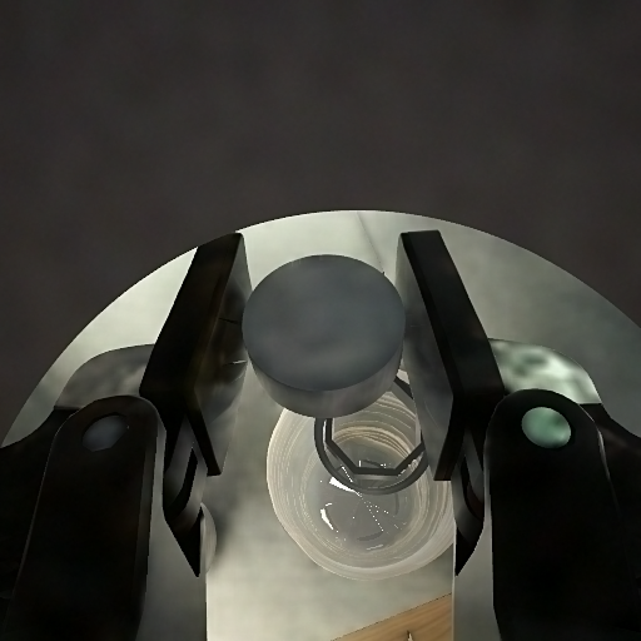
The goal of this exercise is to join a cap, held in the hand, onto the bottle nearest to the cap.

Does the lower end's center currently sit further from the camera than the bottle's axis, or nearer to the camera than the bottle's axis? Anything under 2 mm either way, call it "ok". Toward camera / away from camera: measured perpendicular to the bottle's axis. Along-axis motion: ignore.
Further
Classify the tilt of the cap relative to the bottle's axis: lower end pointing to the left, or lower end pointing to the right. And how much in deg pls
1 deg right
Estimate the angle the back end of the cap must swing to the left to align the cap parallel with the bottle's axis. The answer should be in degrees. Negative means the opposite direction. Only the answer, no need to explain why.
-1
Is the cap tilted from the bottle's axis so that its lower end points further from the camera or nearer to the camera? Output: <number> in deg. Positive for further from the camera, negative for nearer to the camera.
-8
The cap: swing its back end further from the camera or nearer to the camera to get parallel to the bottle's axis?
Nearer
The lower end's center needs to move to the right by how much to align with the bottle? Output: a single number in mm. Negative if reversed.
10
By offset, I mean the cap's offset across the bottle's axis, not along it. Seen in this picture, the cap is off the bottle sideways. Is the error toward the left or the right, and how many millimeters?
Toward the left, 10 mm
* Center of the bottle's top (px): x=375, y=422
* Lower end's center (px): x=326, y=348
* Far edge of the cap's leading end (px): x=328, y=288
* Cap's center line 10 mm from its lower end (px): x=323, y=318
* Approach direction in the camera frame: [0.06, 0.42, 0.90]
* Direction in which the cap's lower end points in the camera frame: [0.07, 0.55, 0.84]
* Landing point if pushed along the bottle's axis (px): x=330, y=376
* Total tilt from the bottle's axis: 8 deg
